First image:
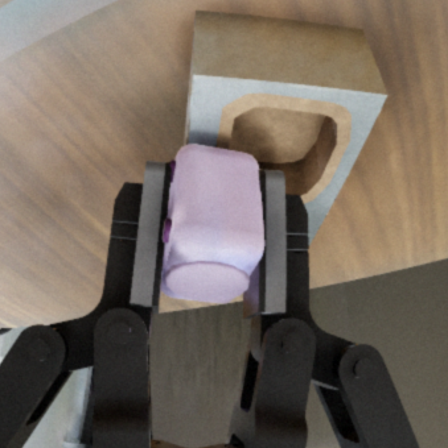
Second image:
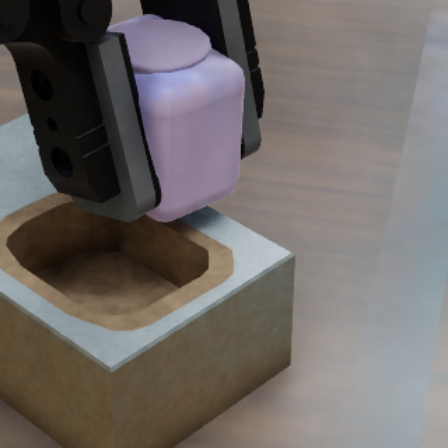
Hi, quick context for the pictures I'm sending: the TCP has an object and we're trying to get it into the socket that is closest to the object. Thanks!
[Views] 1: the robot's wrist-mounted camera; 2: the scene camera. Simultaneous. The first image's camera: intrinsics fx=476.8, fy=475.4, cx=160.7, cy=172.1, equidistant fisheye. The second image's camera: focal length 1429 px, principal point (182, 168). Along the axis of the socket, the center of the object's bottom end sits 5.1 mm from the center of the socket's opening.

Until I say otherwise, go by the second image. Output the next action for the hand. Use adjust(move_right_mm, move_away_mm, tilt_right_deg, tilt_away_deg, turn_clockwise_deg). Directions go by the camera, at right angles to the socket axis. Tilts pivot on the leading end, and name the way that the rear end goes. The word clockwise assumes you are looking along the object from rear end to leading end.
adjust(-11.0, -17.1, -1, 1, 0)
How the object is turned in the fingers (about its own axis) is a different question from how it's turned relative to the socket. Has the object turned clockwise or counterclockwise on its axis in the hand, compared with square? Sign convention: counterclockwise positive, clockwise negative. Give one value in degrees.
-6
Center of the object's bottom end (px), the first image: (209, 178)
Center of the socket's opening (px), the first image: (279, 158)
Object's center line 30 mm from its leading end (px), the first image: (207, 272)
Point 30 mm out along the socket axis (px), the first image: (287, 250)
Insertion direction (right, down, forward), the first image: [0.07, -0.79, 0.61]
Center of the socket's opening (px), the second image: (104, 251)
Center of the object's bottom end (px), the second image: (155, 181)
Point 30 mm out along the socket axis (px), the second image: (99, 124)
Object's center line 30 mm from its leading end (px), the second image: (155, 57)
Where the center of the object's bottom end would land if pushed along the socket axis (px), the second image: (156, 202)
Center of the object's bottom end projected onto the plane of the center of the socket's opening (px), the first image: (209, 164)
